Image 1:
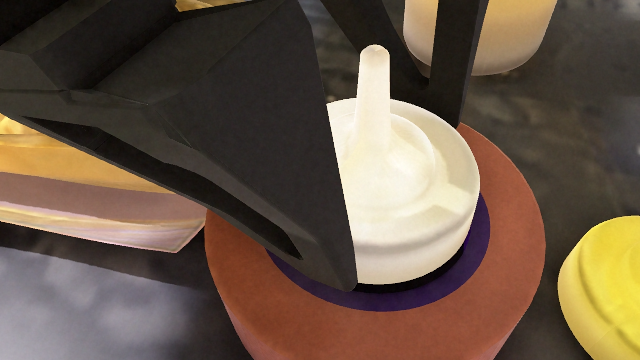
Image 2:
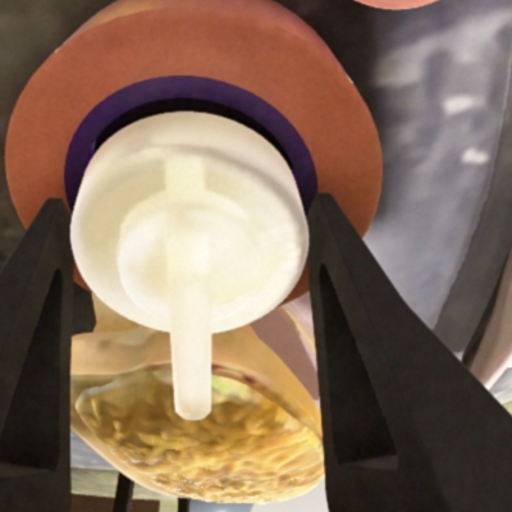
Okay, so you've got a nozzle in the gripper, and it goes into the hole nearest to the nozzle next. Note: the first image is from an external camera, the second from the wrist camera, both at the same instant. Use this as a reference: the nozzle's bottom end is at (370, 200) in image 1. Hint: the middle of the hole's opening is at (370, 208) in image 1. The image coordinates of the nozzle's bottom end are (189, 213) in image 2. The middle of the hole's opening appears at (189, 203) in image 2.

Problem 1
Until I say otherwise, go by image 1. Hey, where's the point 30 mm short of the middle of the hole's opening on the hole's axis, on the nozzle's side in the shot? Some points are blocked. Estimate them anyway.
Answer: (374, 136)
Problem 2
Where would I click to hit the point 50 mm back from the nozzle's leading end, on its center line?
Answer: (375, 67)
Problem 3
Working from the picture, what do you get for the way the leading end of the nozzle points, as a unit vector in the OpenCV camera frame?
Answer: [0.07, 0.58, 0.81]
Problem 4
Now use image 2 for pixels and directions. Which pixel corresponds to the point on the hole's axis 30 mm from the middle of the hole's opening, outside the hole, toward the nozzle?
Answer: (180, 291)
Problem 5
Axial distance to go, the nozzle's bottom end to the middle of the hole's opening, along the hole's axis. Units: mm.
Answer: 4.2 mm
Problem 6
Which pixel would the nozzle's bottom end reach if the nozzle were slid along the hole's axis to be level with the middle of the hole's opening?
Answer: (190, 203)
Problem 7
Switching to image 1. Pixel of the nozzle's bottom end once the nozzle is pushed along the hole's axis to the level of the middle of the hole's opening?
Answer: (369, 208)
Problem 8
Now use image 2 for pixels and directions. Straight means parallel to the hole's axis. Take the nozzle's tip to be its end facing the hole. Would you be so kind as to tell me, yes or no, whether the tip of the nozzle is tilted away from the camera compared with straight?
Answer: Yes
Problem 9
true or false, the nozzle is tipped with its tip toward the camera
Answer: false
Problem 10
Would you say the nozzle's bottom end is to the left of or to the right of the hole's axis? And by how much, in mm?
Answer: right, 0.2 mm
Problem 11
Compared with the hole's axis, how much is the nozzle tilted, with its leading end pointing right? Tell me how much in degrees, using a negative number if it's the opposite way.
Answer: -4
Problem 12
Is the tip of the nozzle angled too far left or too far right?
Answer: Too far left
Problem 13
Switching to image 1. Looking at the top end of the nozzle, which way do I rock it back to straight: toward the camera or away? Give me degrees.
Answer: Away from the camera, 4°
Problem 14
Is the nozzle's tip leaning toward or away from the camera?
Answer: It's leaning away from the camera.
